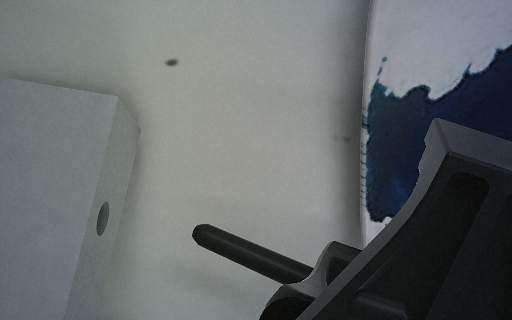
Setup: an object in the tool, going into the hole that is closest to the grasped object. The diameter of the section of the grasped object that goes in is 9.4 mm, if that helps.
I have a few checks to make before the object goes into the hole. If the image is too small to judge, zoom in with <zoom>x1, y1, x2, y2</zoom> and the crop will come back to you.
<zoom>0, 20, 300, 320</zoom>
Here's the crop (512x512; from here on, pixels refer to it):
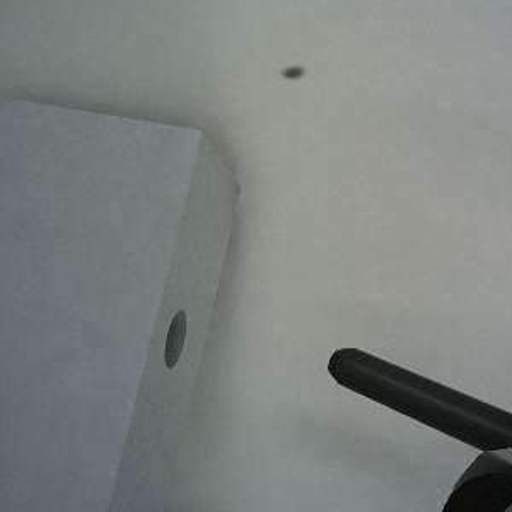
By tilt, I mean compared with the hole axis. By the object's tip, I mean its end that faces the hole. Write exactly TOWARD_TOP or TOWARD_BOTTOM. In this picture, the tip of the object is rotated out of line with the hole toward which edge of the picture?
TOWARD_TOP
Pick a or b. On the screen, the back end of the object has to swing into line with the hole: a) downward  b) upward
b
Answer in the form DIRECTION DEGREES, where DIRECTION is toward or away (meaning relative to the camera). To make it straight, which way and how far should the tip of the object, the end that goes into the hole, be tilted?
toward 5
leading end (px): (330, 358)
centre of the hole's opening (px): (175, 339)
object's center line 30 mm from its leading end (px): (462, 416)
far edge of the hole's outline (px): (184, 340)
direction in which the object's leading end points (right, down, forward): [-0.91, -0.37, 0.18]
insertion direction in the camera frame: [-0.98, -0.17, 0.06]
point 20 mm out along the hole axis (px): (268, 355)
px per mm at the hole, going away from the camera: 1.4
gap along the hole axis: 33 mm
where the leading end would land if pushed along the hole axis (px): (177, 331)
